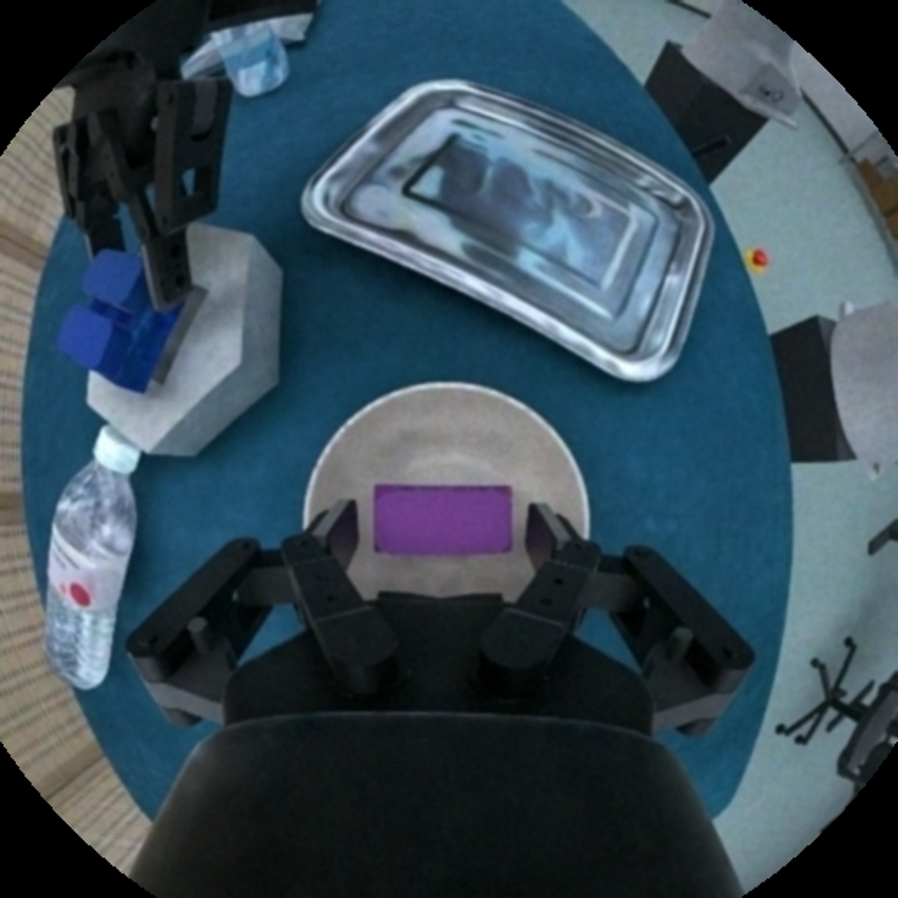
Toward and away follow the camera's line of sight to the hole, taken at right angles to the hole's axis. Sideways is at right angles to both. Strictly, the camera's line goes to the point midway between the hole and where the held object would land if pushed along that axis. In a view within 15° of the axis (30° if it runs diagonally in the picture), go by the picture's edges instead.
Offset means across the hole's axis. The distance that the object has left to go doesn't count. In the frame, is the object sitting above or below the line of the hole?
Below
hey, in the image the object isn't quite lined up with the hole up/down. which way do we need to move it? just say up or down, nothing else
up
